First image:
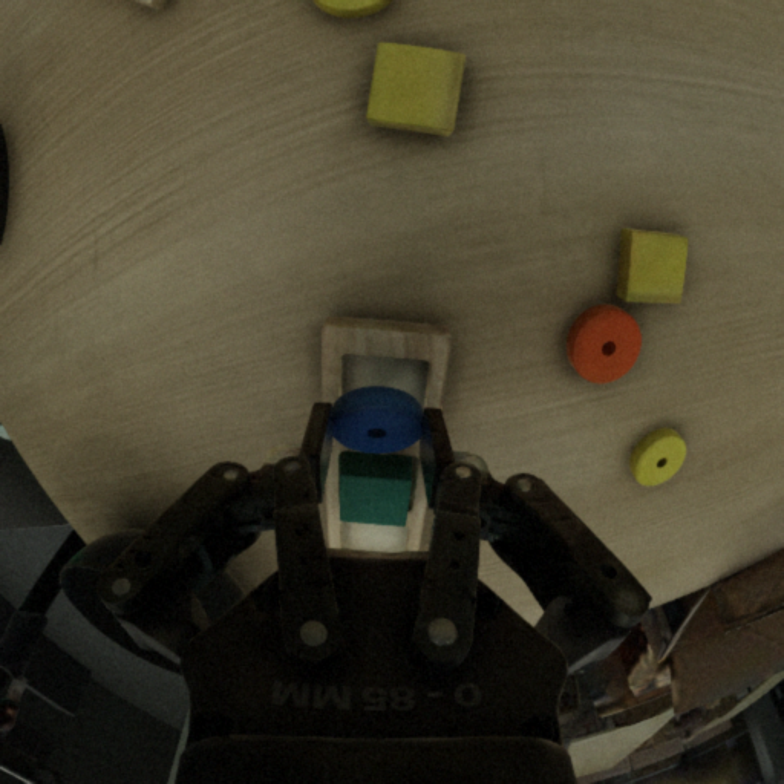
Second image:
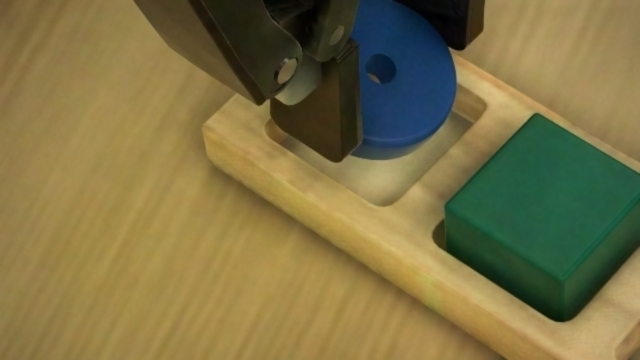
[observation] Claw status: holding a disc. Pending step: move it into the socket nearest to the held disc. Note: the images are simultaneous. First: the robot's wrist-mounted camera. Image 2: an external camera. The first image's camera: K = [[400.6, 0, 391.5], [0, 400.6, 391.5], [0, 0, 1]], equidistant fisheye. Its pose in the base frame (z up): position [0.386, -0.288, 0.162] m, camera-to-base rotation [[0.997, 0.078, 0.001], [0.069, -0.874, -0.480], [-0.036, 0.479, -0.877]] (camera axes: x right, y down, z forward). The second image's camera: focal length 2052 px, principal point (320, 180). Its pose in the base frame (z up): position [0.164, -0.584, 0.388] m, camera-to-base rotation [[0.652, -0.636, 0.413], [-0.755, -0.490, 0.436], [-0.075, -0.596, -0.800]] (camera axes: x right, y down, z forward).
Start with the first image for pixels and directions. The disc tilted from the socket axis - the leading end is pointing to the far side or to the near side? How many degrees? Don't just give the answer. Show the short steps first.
If it were straight, the disc would be seen about 32° from end-on
It's seen about 57° from end-on
Its back end leans 57 - 32 = 25° to the far side, so its leading end points to the near side
=> near side, 25 degrees
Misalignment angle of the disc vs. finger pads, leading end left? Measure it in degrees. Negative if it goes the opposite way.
1
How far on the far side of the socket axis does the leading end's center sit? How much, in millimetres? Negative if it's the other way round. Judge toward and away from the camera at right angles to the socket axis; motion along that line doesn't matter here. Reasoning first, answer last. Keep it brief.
The first image: leading end at (377, 411), socket at (382, 397)
The second image: leading end at (366, 87), socket at (374, 117)
Let g be the gap along the axis, d the offset away from the first image's camera, and s the offset to the right in the first image
s ≈ -1.6 mm
In the first image it looks 6.1 mm out along the axis: 0.49 g + 0.87 d + 0.01 s = 6.1
In the second image it looks 7.1 mm out along the axis: 0.62 g - 0.57 d + 0.54 s = 7.1
Solving: g = 12.7 mm, d = -0.1 mm
=> -0.1
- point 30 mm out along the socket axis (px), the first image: (378, 436)
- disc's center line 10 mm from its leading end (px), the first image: (376, 432)
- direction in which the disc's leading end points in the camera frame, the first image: [-0.01, -0.81, 0.59]
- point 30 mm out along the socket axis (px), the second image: (367, 34)
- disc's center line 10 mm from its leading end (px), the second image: (380, 68)
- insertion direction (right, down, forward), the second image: [0.08, 0.60, 0.80]
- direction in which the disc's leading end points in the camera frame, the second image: [-0.30, 0.38, 0.88]
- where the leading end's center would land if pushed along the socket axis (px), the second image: (369, 121)
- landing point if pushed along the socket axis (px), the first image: (379, 396)
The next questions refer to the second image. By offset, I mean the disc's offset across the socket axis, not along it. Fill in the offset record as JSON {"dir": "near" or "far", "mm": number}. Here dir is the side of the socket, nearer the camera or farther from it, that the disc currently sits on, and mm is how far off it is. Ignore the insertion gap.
{"dir": "near", "mm": 1.0}
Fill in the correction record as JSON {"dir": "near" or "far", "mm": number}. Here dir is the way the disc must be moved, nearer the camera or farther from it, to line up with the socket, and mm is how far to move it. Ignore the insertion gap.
{"dir": "far", "mm": 1.0}
